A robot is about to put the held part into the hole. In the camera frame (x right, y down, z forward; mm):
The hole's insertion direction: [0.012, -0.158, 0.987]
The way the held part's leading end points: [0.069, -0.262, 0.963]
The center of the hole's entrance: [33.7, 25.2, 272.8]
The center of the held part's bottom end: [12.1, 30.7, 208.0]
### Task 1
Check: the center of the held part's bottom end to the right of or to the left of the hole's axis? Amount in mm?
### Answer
Left, 20.8 mm
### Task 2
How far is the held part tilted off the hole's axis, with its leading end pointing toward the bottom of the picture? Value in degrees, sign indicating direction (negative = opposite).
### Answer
-6
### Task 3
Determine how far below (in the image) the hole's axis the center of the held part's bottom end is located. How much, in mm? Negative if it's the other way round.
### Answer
-4.8
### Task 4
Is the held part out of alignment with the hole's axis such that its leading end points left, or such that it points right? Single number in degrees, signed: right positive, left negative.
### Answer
3
